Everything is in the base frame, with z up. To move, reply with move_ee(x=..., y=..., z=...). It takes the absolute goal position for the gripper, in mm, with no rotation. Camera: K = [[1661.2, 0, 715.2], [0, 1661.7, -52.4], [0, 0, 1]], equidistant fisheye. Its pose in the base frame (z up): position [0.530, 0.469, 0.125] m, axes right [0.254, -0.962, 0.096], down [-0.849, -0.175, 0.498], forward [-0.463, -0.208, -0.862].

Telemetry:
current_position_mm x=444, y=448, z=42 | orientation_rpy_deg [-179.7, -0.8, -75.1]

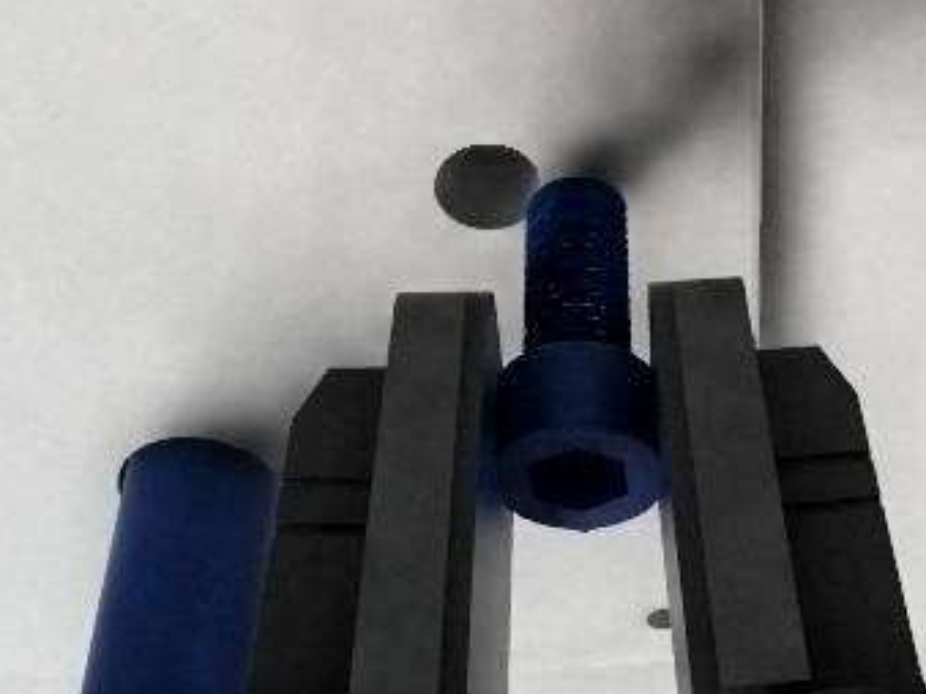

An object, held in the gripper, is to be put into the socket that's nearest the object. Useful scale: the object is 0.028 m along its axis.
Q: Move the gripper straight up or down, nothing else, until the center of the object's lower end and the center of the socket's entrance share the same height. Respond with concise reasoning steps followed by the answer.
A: Now at x=444, y=448, z=42
Move by x=0, y=0, z=-3
x: 444 + 0 = 444
y: 448 + 0 = 448
z: 42 - 3 = 39
So: move_ee(x=444, y=448, z=39)

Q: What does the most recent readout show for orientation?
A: [-179.7, -0.8, -75.1]

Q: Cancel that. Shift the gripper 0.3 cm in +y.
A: move_ee(x=444, y=451, z=42)
